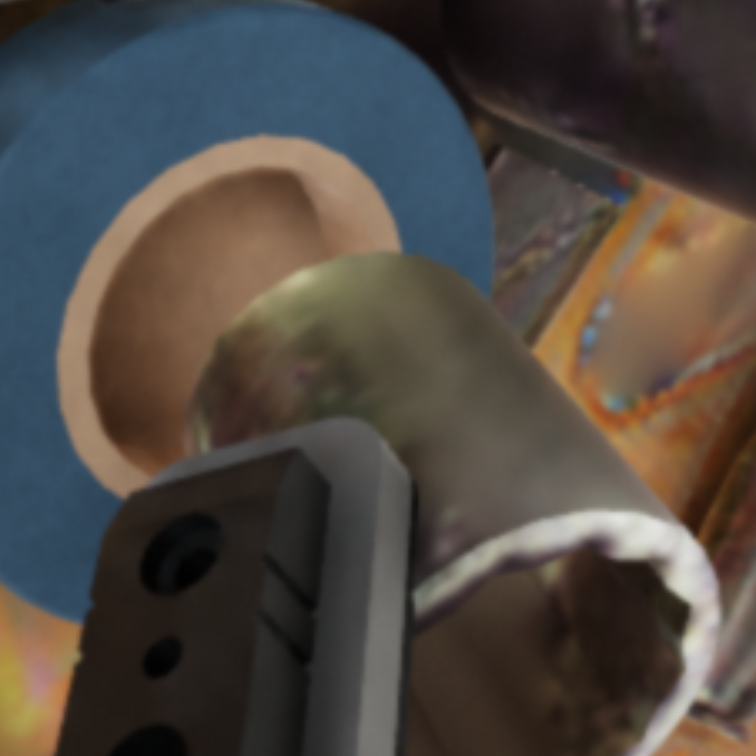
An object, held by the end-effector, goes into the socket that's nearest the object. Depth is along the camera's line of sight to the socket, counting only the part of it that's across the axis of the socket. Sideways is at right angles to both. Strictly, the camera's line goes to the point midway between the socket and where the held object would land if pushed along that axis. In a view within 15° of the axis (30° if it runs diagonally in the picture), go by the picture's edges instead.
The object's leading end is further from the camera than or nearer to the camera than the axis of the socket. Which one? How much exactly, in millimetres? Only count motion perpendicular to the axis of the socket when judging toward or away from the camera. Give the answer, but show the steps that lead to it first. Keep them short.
Leading end at (347, 397), socket at (242, 330)
Gap along the axis ≈ 19.5 mm
Pushed straight in, it lands at (238, 328)
Its miss has a component of 4.4 px nearer to the camera
Scale that way ≈ 7.56 px/mm
Offset = 4.4 / 7.56 = 0.6 mm
Answer: Nearer, 0.6 mm
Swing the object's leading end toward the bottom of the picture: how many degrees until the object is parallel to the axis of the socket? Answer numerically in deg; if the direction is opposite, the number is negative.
+17
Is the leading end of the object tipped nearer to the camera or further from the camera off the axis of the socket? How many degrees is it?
Further, 4°
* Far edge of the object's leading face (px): (450, 466)
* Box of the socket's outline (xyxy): [88, 166, 380, 488]
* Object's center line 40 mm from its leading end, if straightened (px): (640, 584)
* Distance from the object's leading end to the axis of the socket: 0.6 mm
